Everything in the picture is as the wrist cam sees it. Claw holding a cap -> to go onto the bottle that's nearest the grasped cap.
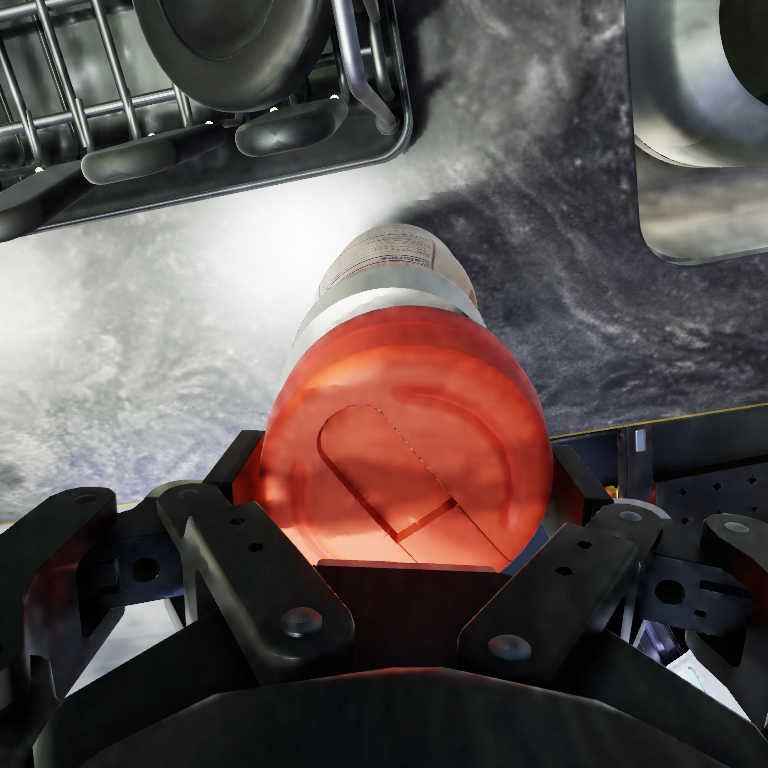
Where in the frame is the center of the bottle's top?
[390, 400]
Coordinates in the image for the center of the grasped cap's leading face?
[403, 431]
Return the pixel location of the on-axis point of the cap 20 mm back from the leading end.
[403, 467]
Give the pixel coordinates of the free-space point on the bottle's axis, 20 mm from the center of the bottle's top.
[388, 428]
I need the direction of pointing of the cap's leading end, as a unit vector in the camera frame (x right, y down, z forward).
[0.03, -0.39, 0.92]
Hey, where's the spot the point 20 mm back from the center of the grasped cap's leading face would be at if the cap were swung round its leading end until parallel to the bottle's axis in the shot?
[402, 463]
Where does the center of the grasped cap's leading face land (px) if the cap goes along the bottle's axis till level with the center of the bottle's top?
[403, 419]
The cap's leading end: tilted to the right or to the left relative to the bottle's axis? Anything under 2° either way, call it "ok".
ok
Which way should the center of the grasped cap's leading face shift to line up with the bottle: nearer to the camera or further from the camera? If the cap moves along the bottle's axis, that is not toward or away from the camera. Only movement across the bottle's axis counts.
nearer
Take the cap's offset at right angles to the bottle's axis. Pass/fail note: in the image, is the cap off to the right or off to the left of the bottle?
Off to the right
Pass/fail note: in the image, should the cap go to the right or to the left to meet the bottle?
To the left
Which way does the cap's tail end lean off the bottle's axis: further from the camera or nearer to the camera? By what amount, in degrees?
further, 3°
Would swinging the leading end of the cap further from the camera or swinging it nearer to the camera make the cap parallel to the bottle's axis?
further
